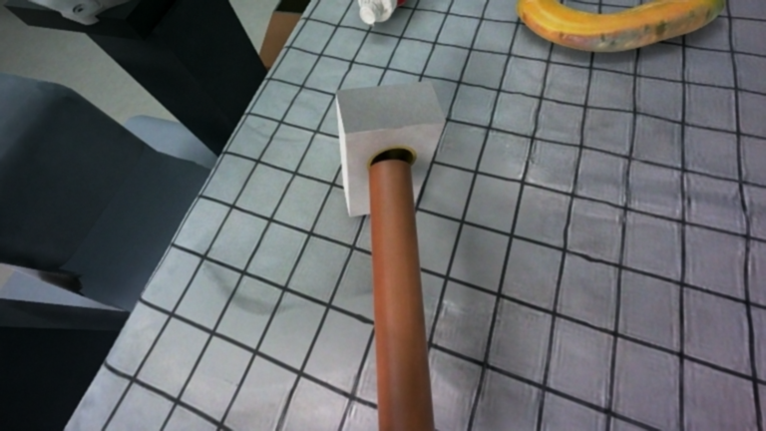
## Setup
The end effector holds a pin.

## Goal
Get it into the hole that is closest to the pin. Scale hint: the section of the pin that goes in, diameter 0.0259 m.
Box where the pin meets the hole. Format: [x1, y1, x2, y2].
[270, 110, 510, 350]
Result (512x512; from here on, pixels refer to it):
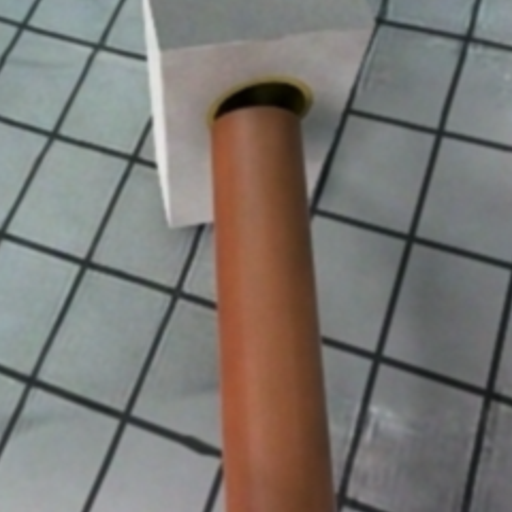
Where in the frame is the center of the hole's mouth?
[260, 111]
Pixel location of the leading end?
[255, 126]
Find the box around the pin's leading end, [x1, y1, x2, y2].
[210, 103, 301, 146]
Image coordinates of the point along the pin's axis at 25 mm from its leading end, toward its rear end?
[261, 208]
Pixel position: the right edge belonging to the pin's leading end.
[301, 120]
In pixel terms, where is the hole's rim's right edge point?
[305, 98]
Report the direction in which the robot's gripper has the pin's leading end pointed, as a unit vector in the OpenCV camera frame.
[-0.05, -0.95, 0.32]
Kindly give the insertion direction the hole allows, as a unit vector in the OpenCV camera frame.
[-0.22, -0.89, 0.40]
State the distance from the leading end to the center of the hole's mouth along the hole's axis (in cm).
0.33 cm
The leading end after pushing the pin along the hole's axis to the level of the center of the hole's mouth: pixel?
[253, 116]
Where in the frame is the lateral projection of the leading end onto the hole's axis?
[262, 121]
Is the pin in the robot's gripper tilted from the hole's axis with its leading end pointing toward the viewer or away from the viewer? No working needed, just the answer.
Toward
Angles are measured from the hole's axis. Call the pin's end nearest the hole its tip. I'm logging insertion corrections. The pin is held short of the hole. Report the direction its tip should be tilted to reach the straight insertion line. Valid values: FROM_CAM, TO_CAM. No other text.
FROM_CAM
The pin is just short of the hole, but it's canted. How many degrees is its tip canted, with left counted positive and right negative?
-10°
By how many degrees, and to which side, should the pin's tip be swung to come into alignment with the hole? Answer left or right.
10 degrees, left
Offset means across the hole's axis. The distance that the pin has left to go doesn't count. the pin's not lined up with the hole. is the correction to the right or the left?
to the right
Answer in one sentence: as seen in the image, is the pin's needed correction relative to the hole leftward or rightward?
Its needed correction is rightward.
